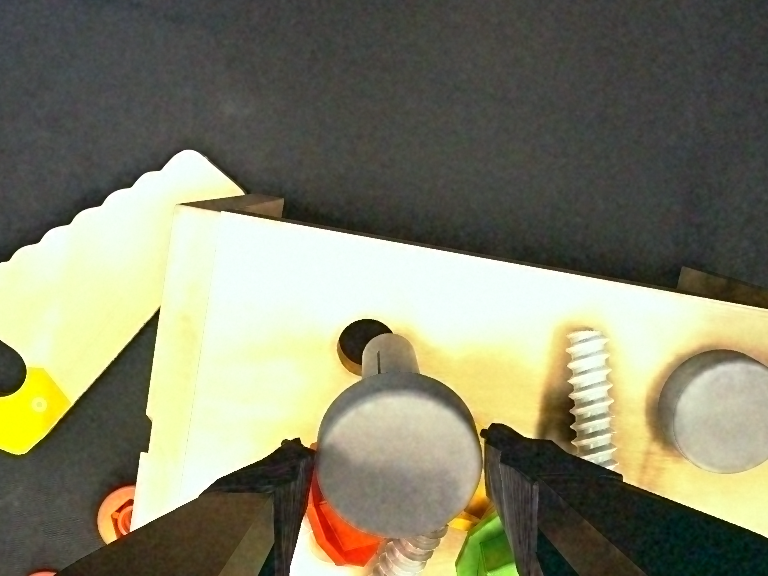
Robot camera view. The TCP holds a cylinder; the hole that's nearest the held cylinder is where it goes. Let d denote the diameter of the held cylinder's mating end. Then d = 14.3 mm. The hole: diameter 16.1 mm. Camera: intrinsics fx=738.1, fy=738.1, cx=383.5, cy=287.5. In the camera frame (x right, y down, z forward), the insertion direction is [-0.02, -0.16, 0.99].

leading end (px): [389, 357]
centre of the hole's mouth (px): [367, 348]
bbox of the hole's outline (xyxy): [337, 318, 397, 377]
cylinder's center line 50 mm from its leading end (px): [398, 456]
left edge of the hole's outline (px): [337, 348]
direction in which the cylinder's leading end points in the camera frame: [-0.03, -0.30, 0.95]
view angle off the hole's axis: 14°
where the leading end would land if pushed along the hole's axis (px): [388, 351]
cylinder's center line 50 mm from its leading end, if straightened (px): [396, 422]

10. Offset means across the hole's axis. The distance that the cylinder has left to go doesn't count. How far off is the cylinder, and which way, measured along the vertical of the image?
1.1 mm toward the bottom

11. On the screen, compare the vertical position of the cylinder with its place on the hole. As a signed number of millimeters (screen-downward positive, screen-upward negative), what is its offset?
+1.1 mm

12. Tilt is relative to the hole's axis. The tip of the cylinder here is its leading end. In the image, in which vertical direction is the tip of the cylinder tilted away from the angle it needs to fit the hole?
Up

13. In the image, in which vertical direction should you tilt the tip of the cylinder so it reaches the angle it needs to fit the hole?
Down

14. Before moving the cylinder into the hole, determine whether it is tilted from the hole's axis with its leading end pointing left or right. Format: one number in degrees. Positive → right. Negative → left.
0

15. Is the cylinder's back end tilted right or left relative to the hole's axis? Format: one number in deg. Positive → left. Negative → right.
0

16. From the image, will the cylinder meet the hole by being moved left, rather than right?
Yes

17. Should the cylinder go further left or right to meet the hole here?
left
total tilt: 8°
